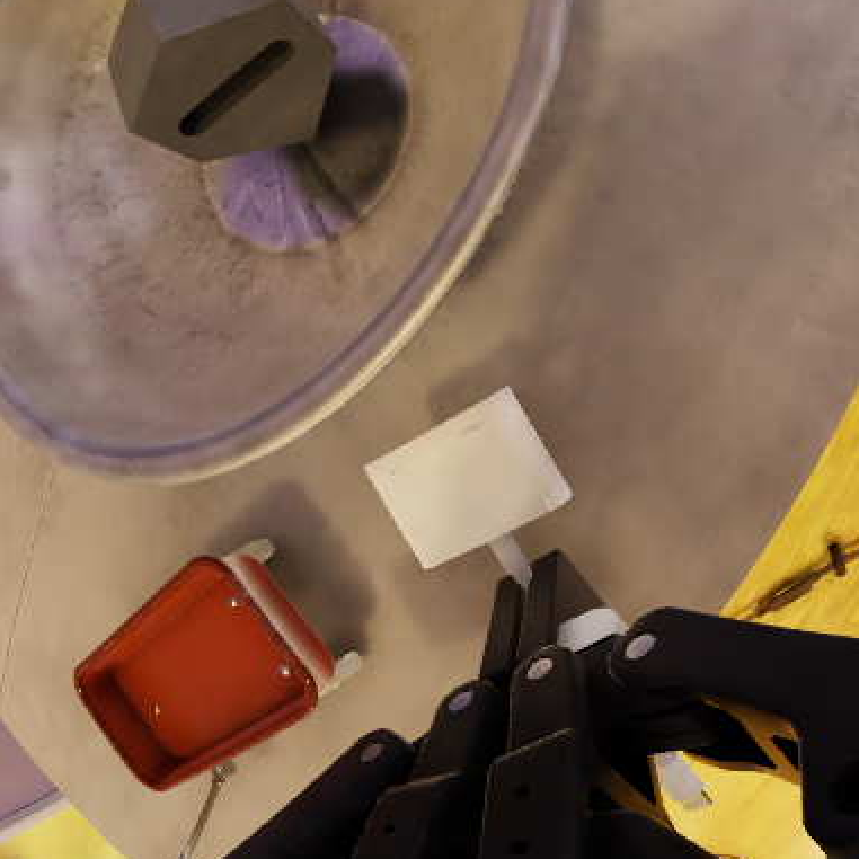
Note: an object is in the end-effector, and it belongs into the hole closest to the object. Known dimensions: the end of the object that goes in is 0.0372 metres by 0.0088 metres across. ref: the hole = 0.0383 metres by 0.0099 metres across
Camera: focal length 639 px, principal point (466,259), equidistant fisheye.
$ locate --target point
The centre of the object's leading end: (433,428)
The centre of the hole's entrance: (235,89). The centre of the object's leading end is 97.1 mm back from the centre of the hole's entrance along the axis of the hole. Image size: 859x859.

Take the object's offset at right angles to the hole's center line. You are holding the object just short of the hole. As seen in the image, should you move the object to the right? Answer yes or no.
No
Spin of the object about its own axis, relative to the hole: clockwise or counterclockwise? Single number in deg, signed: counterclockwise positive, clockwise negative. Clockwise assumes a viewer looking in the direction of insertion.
2
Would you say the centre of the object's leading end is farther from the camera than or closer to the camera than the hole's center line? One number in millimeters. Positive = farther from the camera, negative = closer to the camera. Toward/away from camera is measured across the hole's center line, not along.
5.2
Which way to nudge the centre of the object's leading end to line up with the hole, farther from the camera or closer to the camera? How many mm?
Closer, 5.2 mm
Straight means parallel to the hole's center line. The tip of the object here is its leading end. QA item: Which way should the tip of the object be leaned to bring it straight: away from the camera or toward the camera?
The tip should be leaned 5° away from the camera.
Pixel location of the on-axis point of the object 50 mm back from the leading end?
(550,620)
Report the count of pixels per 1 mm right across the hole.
3.9
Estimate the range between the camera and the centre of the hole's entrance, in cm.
17.0 cm
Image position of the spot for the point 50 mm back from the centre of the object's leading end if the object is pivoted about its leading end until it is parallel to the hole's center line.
(553,625)
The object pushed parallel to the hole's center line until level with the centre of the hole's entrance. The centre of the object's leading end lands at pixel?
(255,92)
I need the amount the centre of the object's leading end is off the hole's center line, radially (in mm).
6.7 mm
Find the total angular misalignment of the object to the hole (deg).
5°
